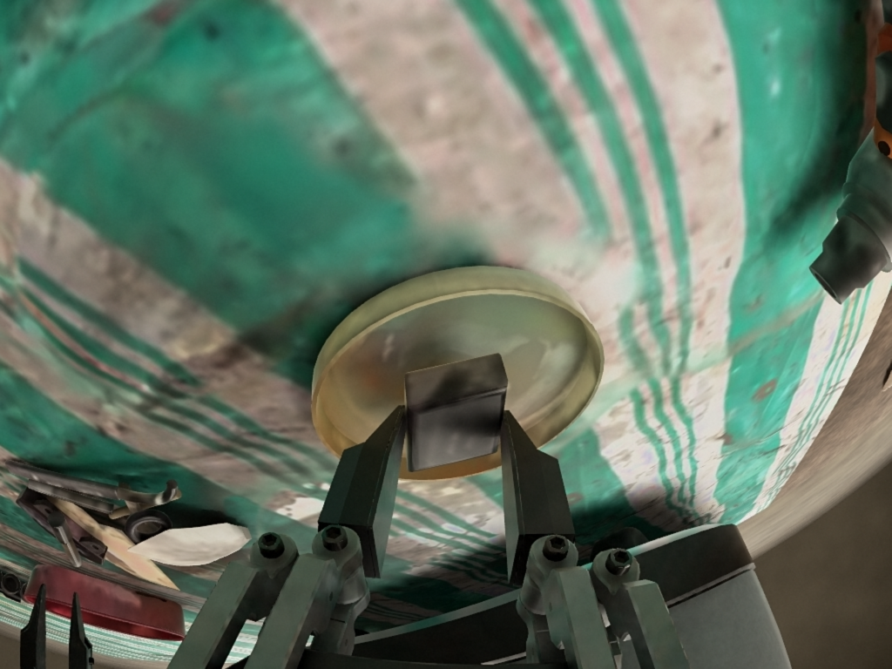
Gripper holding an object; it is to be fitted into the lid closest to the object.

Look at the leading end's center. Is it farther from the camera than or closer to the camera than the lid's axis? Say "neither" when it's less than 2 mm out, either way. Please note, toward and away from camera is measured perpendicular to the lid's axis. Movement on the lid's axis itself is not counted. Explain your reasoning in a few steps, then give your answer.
Leading end at (446, 399), lid at (464, 408)
Gap along the axis ≈ 2.9 mm
Pushed straight in, it lands at (445, 392)
Its miss has a component of 20.7 px closer to the camera
Scale that way ≈ 1.64 px/mm
Offset = 20.7 / 1.64 = 12.6 mm
Final answer: Closer
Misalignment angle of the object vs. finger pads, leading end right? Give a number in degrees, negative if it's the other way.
-11
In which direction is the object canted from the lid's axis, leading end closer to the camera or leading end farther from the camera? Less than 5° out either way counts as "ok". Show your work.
If it were straight, the object would be seen about 54° from end-on
It's seen about 54° from end-on
Its rear end leans 54 - 54 = 0°
Final answer: ok
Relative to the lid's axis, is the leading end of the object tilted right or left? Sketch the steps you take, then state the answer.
Leading end at (446, 399)
10 mm back along its center line: (450, 423)
If it were straight, that would be at (452, 422)
The difference has a component of 1.7 px left
At about 3.06 px/mm, that's 1.7 / 3.06 = 0.6 mm
Its rear end leans asin(0.6 / 10) = 3° that way, so its leading end points right
Final answer: Right
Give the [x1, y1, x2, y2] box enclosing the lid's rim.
[317, 294, 600, 478]
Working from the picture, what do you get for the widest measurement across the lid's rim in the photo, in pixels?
291
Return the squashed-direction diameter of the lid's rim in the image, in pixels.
175
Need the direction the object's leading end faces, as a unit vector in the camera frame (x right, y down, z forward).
[-0.13, -0.70, 0.70]
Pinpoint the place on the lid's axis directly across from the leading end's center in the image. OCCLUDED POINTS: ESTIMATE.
(466, 415)
